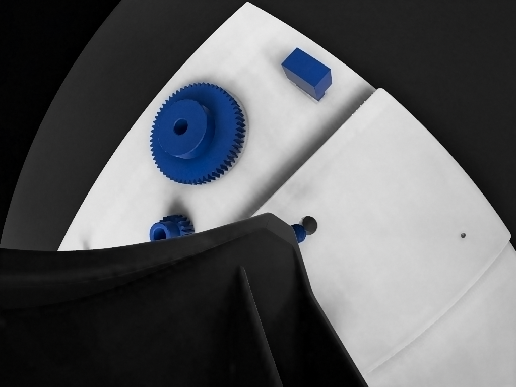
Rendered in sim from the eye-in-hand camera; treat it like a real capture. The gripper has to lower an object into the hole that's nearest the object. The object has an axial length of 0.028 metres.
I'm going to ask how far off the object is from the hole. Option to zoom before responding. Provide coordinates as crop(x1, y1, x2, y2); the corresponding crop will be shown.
crop(250, 180, 350, 280)
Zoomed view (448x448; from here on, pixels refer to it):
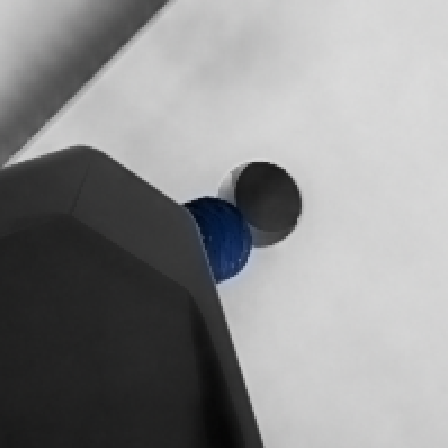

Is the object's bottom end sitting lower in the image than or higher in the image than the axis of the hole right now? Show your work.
Leading end at (211, 239), hole at (258, 204)
Gap along the axis ≈ 15.0 mm
Pushed straight in, it lands at (233, 223)
Its miss has a component of 19.7 px down in the image
Scale that way ≈ 9.36 px/mm
Offset = 19.7 / 9.36 = 2.1 mm
Final answer: Lower

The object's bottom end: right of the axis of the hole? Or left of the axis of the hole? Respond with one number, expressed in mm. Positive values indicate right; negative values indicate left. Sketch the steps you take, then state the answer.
Leading end at (211, 239), hole at (258, 204)
Gap along the axis ≈ 15.0 mm
Pushed straight in, it lands at (233, 223)
Its miss has a component of 24.9 px left
Scale that way ≈ 9.3 px/mm
Offset = 24.9 / 9.3 = 2.7 mm
Final answer: -2.7
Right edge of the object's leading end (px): (252, 241)
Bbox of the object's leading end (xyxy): [172, 196, 252, 281]
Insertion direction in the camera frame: [0.30, 0.03, 0.95]
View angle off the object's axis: 24°
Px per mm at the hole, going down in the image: 9.4
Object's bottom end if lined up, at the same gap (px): (240, 217)
